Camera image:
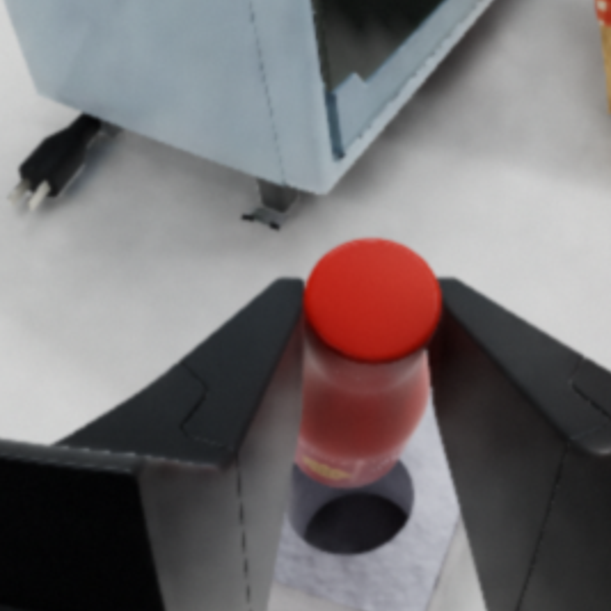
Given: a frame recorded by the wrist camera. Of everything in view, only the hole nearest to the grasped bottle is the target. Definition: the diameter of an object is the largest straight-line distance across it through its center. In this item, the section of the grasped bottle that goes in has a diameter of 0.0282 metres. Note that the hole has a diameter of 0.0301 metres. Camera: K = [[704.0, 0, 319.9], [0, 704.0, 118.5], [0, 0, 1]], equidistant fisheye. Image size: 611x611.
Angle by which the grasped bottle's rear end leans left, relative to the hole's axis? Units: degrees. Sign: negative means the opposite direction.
-5
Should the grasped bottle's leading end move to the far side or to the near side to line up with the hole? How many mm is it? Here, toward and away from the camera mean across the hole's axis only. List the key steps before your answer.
Lower end at (345, 433), hole at (348, 496)
Gap along the axis ≈ 4.6 mm
Pushed straight in, it lands at (347, 442)
Its miss has a component of 52.8 px to the far side
Scale that way ≈ 3.65 px/mm
Offset = 52.8 / 3.65 = 14.5 mm
=> 14.5 mm to the near side
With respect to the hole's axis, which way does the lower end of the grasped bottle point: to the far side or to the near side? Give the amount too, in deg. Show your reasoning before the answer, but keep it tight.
If it were straight, the grasped bottle would be seen about 29° from end-on
It's seen about 13° from end-on
Its rear end leans 29 - 13 = 16° to the near side, so its lower end points to the far side
=> 16° to the far side
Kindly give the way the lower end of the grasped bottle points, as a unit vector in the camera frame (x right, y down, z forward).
[-0.01, 0.62, 0.78]
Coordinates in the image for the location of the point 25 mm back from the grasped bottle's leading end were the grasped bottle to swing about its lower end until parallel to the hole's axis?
(334, 378)
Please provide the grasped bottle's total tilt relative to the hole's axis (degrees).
18
